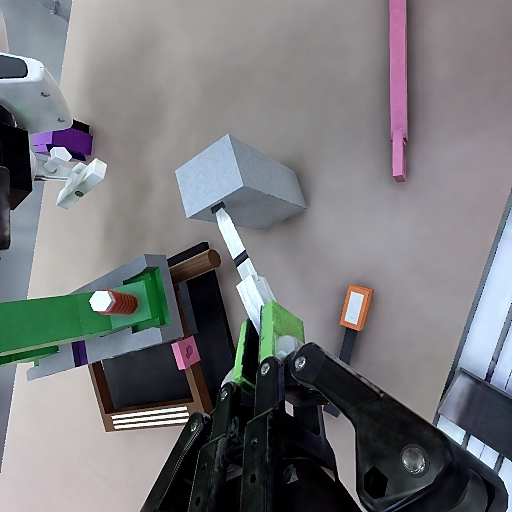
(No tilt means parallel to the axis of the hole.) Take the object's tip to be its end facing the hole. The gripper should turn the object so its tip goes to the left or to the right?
So the tip goes to the right.
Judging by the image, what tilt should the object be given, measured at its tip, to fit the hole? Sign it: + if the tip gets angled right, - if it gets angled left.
7°
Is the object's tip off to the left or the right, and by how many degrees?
The left, 7°
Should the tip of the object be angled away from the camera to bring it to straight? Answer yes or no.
no
